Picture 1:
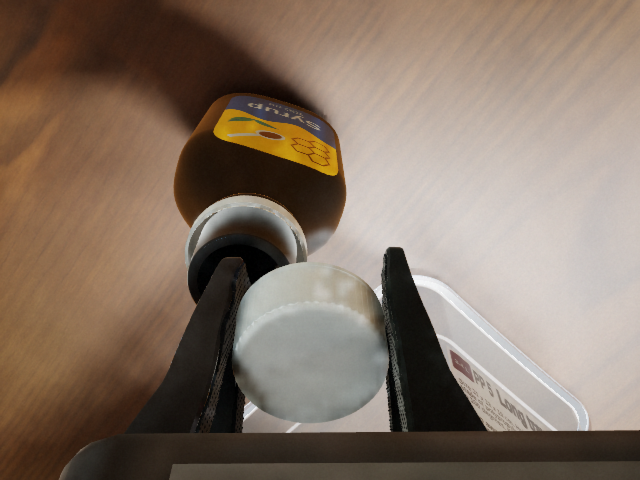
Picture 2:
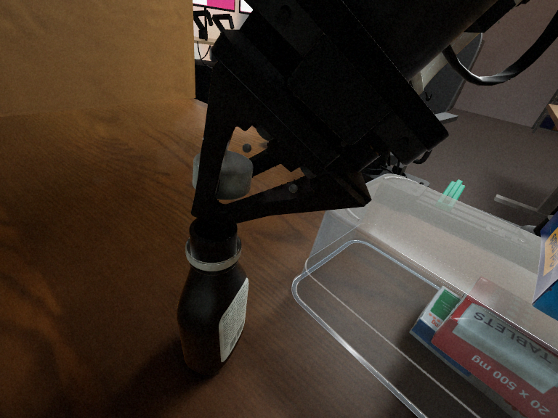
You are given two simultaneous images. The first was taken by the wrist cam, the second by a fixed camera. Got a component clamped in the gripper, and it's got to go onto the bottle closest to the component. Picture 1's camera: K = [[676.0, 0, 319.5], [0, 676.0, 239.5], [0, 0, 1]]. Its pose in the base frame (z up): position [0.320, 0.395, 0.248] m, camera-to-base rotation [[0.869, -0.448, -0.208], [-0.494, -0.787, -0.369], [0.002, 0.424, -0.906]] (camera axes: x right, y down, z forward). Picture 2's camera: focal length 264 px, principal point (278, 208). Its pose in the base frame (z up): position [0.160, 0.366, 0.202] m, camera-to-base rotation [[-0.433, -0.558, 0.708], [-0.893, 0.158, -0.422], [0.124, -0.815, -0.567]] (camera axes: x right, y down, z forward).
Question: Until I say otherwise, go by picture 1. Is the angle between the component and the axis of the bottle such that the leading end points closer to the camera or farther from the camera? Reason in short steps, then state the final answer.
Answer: If it were straight, the component would be seen about 32° from end-on
It's seen about 36° from end-on
Its back end leans 36 - 32 = 4° farther from the camera, so its leading end points closer to the camera
Answer: Closer
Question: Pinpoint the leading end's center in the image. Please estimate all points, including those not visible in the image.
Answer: (310, 324)
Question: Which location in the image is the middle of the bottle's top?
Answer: (240, 283)
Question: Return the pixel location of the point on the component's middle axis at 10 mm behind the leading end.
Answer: (310, 355)
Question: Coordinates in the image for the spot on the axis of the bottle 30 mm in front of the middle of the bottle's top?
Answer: (223, 359)
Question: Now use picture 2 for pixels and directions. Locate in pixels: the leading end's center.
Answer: (222, 184)
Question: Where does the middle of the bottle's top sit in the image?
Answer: (213, 226)
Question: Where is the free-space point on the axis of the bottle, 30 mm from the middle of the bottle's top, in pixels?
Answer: (212, 176)
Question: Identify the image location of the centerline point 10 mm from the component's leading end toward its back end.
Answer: (223, 167)
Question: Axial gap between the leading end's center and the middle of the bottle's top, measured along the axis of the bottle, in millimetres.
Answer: 16.8 mm
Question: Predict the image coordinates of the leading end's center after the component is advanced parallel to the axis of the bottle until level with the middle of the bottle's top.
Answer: (222, 209)
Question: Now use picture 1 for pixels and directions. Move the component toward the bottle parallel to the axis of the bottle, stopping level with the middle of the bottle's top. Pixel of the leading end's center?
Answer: (311, 285)
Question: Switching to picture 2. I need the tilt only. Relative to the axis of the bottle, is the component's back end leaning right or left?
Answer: Right
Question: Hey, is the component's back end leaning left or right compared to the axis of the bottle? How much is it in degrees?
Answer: Right, 4°
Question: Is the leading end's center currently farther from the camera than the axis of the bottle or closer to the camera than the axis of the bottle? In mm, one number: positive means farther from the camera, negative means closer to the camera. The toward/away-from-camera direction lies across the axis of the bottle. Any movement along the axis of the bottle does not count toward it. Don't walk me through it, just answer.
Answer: 15.5
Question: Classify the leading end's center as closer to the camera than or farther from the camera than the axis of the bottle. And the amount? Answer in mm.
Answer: Farther, 15.5 mm
